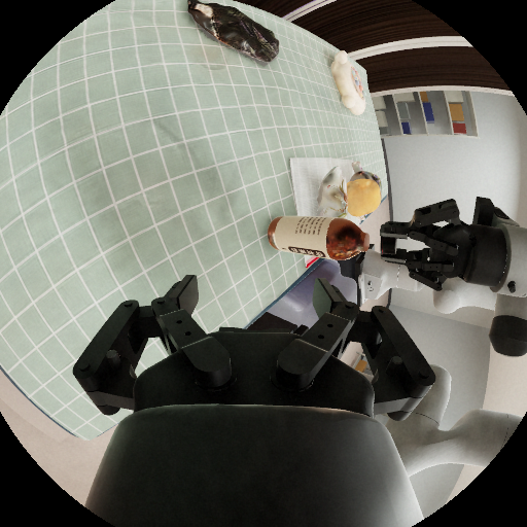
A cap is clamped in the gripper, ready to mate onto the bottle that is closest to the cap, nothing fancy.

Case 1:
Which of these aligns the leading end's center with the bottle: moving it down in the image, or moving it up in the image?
Down
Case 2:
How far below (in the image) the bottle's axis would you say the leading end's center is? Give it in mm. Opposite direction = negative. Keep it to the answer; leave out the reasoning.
-2.9
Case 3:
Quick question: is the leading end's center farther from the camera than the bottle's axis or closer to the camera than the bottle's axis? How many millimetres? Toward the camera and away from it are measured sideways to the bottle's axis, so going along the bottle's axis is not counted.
Unclear from this view: probably between 11.0 mm closer and 9.0 mm farther. A closer look or another angle would help.
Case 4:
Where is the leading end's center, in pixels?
[381, 242]
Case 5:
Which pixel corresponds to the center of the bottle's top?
[367, 242]
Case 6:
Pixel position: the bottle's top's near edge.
[364, 242]
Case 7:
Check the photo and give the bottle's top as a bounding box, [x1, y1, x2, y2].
[363, 233, 369, 251]
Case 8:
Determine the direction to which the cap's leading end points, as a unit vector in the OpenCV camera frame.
[-0.76, -0.10, 0.64]
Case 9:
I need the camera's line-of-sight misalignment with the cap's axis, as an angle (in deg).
82°
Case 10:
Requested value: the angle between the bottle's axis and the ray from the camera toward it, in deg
71°
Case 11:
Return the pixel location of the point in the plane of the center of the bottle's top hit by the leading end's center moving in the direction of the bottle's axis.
[367, 240]
